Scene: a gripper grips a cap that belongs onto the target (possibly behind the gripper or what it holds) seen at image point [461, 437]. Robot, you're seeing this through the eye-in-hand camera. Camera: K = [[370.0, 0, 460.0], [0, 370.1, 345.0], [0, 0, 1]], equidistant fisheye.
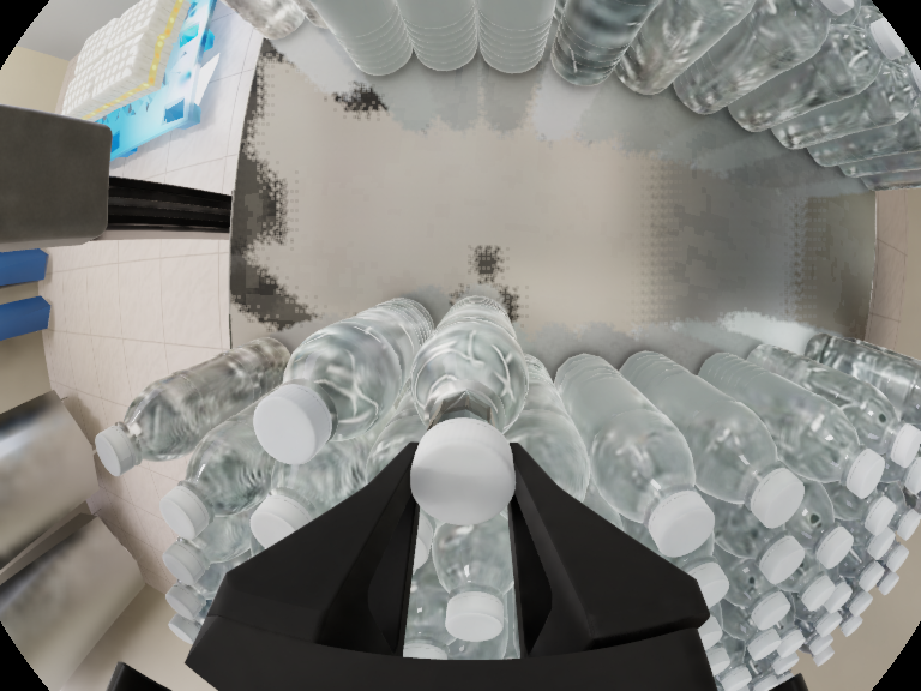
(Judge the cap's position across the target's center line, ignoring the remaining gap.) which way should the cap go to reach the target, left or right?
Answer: left
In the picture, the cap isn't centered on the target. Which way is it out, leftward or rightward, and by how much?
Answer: Rightward, 1.8 mm
